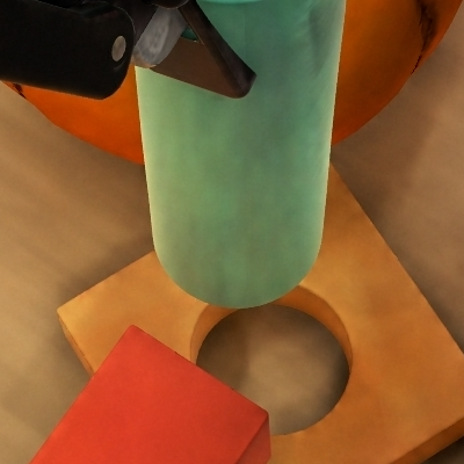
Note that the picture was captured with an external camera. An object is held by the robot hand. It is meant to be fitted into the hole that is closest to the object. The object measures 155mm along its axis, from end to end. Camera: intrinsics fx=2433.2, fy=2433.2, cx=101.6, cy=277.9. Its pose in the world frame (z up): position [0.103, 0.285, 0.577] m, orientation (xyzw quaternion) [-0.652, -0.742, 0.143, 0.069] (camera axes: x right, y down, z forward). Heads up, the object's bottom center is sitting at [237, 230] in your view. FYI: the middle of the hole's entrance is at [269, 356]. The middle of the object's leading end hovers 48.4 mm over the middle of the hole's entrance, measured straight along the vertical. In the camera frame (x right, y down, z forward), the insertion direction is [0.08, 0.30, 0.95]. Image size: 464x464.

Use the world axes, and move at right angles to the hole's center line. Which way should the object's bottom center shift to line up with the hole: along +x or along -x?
+x
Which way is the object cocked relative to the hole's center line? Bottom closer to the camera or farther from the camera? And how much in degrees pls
1° closer
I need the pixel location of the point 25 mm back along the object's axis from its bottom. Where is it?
[237, 188]
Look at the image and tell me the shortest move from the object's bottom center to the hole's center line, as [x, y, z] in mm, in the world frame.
[14.3, 7.9, 0.0]
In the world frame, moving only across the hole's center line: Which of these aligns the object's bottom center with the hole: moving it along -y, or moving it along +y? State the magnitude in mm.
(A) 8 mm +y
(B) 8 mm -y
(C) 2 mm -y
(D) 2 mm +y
A
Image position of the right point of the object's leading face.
[321, 224]
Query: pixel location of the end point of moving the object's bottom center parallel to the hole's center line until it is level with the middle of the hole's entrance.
[243, 295]
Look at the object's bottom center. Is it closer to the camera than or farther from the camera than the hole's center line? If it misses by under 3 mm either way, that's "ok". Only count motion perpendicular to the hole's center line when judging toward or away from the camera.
Farther
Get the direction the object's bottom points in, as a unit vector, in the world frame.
[0.03, -0.03, -1.00]
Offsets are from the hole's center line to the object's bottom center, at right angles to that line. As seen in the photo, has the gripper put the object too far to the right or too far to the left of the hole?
It has put it too far to the left.
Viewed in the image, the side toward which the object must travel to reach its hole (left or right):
Right
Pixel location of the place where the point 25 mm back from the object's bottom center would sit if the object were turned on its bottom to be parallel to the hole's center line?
[233, 192]
